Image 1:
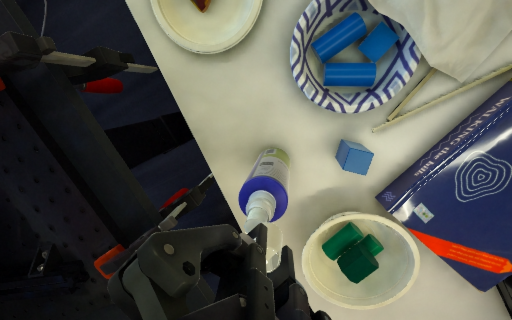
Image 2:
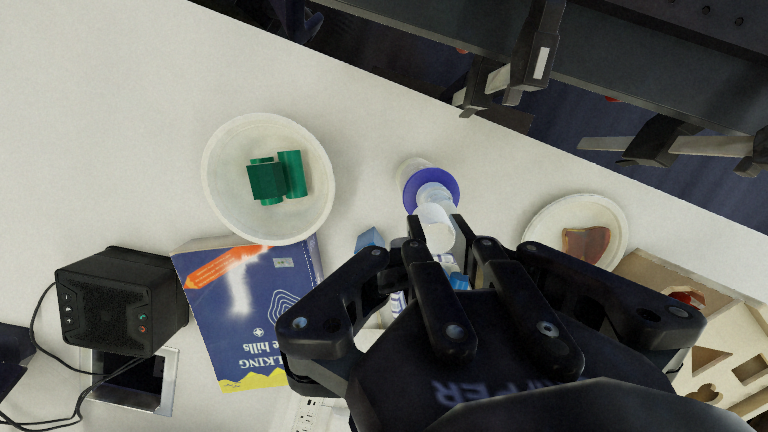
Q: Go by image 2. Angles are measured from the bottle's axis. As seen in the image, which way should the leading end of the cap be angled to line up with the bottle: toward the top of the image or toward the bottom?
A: bottom

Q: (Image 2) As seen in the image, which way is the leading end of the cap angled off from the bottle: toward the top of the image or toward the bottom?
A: top

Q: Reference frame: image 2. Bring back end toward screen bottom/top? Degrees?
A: Toward screen top, 4°

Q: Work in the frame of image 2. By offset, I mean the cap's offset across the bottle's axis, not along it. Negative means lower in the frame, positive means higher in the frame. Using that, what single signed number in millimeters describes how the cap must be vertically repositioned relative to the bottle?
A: +4.3 mm

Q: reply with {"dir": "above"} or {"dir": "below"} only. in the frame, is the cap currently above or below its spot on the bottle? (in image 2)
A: {"dir": "below"}

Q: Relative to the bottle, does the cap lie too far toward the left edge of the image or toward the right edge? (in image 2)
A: It lies too far toward the left edge.

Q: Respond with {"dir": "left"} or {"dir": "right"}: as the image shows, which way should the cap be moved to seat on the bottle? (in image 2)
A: {"dir": "right"}

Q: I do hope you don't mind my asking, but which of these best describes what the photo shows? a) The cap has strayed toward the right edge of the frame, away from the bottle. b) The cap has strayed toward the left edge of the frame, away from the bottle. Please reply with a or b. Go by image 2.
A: b
